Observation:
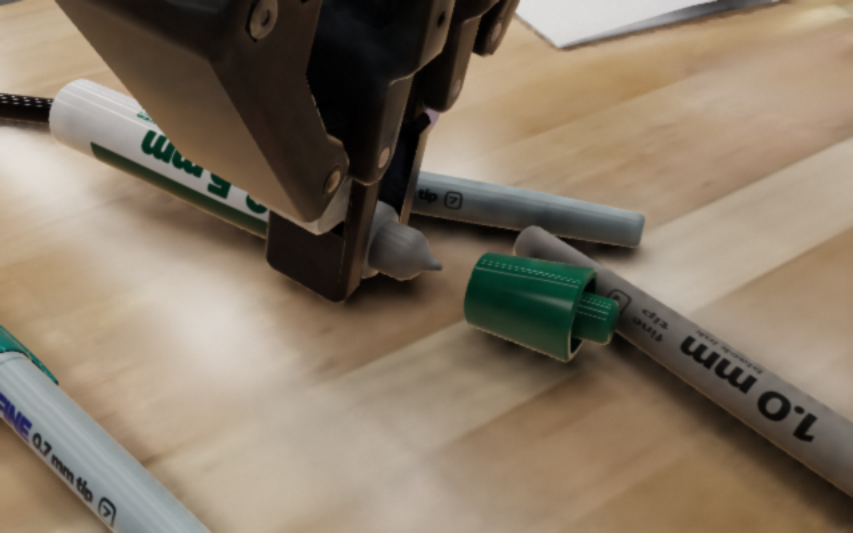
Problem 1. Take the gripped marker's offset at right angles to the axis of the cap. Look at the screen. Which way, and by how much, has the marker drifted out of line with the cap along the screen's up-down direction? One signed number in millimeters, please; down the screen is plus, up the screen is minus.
-1.8 mm
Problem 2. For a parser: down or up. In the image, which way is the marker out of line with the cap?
up
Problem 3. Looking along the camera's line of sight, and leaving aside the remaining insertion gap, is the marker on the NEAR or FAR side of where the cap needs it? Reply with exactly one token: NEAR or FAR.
FAR
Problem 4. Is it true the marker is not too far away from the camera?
No
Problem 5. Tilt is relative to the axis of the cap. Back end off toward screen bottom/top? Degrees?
Toward screen top, 7°
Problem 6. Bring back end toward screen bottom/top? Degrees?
Toward screen bottom, 7°
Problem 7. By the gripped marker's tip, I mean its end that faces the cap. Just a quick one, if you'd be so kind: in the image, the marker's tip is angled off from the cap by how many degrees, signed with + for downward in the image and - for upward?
+7°
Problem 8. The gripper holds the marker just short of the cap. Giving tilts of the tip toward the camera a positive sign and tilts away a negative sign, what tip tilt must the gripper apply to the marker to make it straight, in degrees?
+4°
